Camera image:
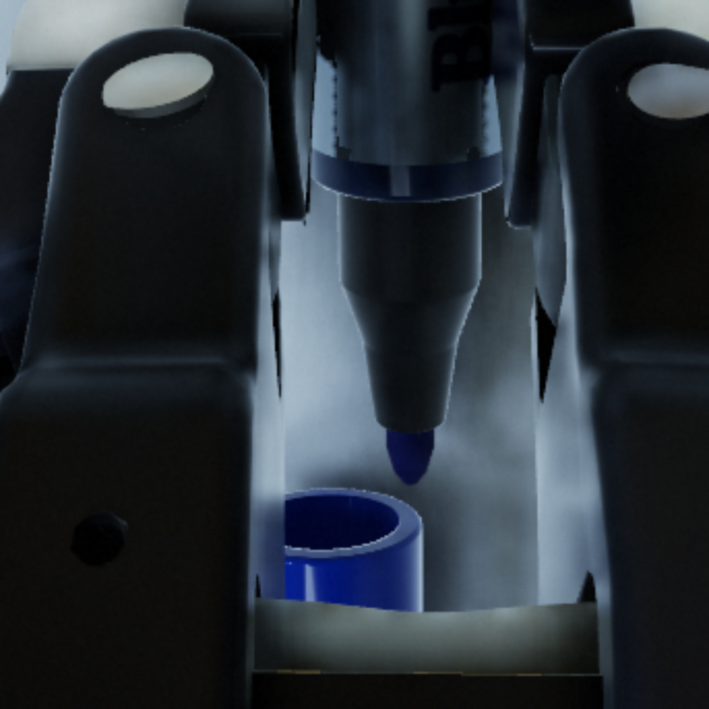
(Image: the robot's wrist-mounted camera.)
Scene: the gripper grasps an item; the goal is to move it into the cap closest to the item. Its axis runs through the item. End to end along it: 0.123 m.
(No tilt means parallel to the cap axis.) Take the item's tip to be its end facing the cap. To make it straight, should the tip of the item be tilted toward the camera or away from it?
The tip should be tilted 10° toward the camera.
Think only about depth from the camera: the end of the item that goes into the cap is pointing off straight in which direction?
Away from the camera
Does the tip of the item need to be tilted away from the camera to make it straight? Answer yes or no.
no
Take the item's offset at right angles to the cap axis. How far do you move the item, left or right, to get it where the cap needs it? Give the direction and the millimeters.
8 mm left
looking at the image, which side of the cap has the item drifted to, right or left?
right
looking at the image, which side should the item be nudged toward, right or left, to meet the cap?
left
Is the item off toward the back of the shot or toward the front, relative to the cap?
Toward the back
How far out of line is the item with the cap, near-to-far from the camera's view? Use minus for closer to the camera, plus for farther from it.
+3 mm
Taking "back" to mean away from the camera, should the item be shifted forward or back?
forward
